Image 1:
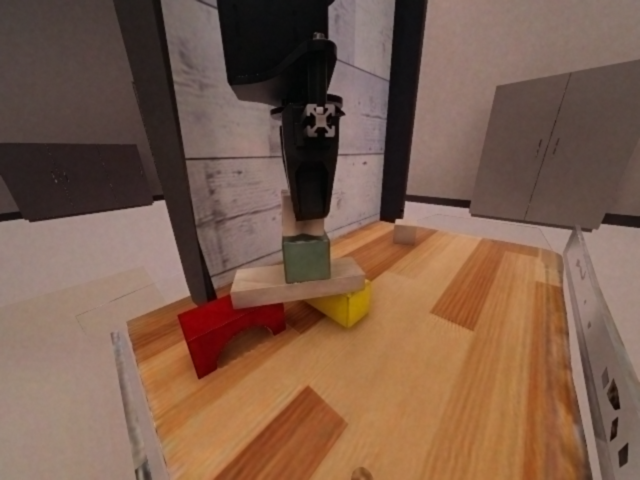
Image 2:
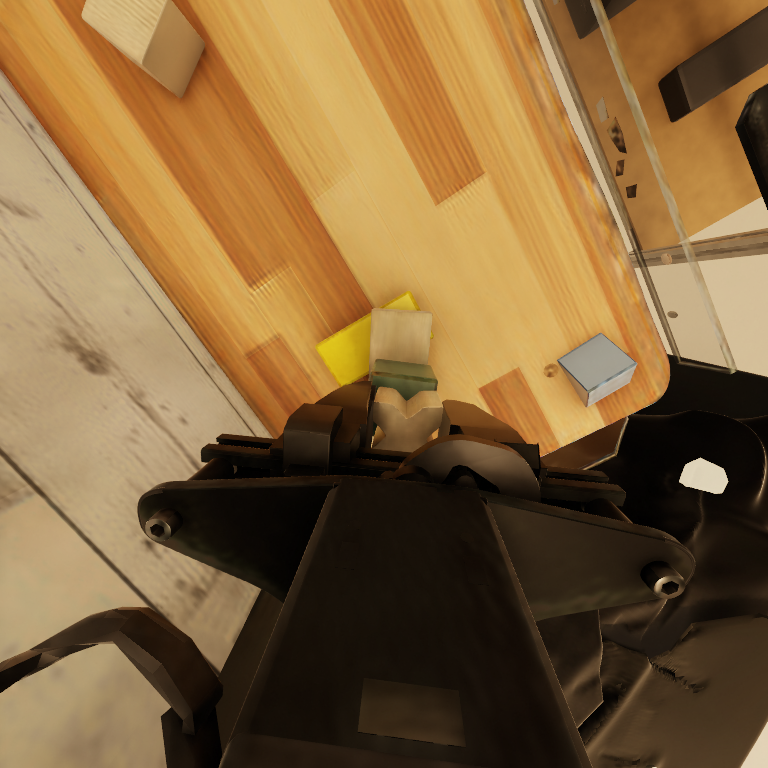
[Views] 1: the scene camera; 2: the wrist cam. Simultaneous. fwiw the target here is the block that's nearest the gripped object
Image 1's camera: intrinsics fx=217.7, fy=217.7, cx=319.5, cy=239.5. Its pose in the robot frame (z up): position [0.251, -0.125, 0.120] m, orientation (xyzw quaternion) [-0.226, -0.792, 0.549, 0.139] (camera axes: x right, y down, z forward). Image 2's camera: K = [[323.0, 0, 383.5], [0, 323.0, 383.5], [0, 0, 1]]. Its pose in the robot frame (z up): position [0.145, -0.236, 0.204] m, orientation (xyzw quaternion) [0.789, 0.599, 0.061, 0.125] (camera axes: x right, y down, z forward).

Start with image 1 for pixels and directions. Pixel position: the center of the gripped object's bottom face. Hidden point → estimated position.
[301, 230]

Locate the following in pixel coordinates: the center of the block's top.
[304, 233]

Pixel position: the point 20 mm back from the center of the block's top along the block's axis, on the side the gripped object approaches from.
[302, 203]

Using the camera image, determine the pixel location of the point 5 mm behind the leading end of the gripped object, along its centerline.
[301, 222]

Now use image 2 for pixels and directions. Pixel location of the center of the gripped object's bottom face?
[405, 416]

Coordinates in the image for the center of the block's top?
[399, 409]

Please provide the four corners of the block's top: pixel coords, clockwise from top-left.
[370, 371], [439, 380], [428, 444], [363, 436]

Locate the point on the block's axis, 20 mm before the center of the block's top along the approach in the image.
[399, 427]

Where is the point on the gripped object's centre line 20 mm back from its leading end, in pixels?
[405, 433]

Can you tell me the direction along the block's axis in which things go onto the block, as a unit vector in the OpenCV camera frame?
[0.05, -0.27, 0.96]

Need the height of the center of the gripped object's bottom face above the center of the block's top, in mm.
3.2 mm

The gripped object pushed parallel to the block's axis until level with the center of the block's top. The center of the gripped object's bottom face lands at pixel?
[404, 413]

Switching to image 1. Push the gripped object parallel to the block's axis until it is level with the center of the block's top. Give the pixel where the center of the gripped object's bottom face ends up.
[301, 234]

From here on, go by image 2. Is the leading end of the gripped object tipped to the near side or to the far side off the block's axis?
far side

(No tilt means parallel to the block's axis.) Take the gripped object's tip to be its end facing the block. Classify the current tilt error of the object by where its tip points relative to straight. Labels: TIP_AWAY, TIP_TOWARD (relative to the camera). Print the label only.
TIP_AWAY

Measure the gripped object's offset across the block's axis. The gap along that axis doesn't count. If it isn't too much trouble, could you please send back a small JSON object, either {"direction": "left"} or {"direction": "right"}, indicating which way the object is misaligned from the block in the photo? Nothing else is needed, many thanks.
{"direction": "right"}

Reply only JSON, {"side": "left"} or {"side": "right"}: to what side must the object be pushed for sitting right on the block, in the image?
{"side": "left"}

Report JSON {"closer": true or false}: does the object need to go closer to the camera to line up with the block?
{"closer": true}

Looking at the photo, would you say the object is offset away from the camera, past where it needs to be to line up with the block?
Yes

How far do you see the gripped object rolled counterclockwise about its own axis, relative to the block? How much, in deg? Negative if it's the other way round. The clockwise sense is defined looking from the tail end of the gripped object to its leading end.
2

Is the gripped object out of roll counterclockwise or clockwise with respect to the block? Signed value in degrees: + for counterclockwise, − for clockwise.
2

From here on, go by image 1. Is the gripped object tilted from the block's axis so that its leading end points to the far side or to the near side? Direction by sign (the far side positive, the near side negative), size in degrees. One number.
-1

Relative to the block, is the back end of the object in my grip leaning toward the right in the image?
Yes
